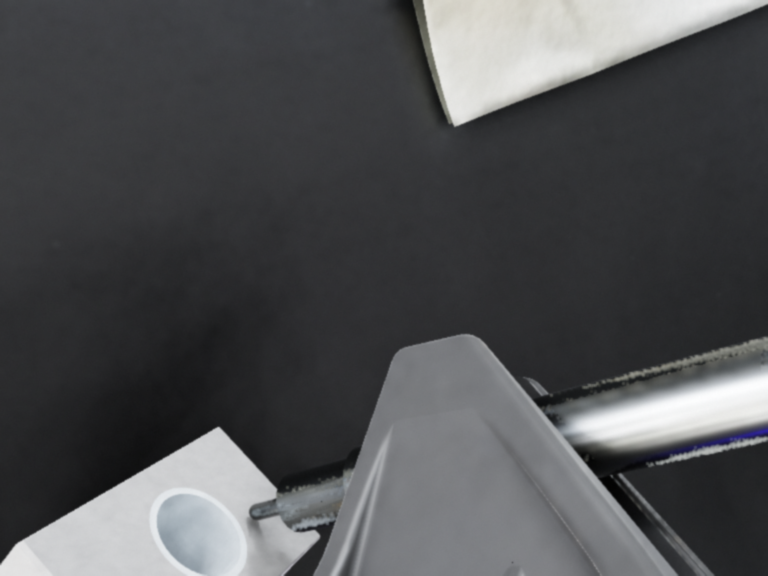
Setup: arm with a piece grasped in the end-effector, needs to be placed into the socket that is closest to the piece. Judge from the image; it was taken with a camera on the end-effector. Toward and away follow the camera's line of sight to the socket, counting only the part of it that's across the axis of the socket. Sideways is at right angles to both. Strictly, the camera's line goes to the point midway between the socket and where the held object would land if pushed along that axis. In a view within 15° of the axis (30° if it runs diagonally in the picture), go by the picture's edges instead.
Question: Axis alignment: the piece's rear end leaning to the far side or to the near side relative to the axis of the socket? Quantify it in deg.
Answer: near side, 15 deg
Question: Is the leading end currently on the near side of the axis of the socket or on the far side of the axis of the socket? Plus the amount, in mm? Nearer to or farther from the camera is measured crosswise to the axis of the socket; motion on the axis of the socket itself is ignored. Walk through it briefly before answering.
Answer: Leading end at (251, 513), socket at (199, 533)
Gap along the axis ≈ 0.8 mm
Pushed straight in, it lands at (248, 516)
Its miss has a component of 45.5 px to the far side
Scale that way ≈ 5.02 px/mm
Offset = 45.5 / 5.02 = 9.1 mm
Answer: far side, 9.1 mm
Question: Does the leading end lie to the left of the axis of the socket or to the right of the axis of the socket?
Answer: right
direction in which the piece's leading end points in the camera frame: [-0.76, 0.31, 0.58]
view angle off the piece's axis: 43 deg
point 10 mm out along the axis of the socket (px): (241, 486)
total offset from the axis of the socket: 9.6 mm
